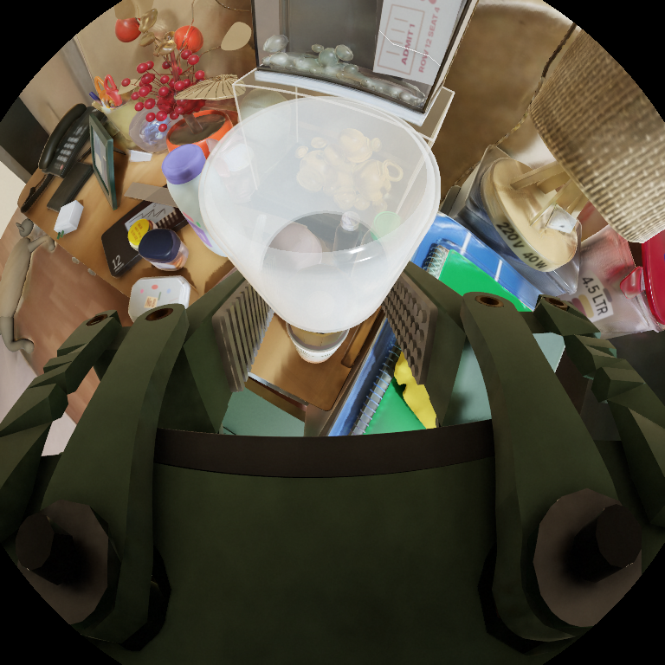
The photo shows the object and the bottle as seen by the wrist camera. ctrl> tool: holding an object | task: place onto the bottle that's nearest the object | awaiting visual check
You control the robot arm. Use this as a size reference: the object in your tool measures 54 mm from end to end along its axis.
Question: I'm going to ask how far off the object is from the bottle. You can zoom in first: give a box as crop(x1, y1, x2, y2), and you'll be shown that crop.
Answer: crop(160, 50, 510, 400)
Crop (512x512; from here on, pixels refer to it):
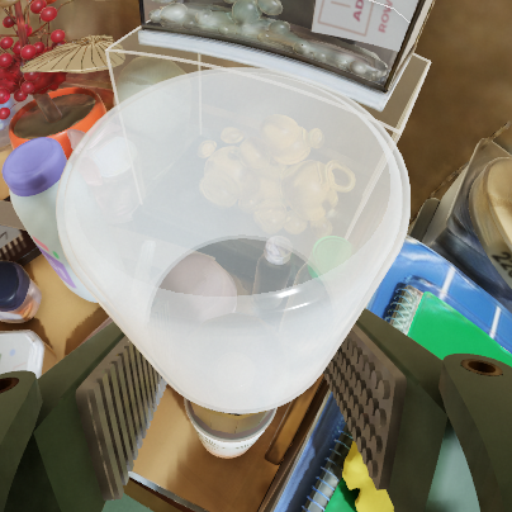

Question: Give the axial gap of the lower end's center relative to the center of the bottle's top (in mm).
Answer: 50.4

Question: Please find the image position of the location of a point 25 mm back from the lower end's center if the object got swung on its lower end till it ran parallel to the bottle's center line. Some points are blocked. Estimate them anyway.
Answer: (248, 263)

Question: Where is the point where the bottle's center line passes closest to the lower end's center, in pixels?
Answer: (243, 304)

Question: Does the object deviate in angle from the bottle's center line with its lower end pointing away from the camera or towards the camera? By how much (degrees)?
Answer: 2° away

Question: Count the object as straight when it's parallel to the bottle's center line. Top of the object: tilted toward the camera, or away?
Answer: Toward

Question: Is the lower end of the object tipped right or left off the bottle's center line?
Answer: Right

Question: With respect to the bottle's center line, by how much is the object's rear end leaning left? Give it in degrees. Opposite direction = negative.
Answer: 4

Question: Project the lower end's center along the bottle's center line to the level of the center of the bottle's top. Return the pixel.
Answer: (233, 372)

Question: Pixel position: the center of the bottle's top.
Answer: (235, 363)

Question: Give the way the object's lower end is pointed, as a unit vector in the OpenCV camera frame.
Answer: [0.00, 0.14, 0.99]

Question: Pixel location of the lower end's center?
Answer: (240, 316)

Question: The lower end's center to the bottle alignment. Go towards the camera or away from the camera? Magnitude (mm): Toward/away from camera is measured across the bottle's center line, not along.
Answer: 3.5 mm away

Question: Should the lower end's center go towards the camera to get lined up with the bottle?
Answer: No

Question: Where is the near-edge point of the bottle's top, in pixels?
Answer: (228, 418)

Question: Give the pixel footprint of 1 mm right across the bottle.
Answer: 2.7

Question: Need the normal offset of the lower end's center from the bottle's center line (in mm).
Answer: 3.5
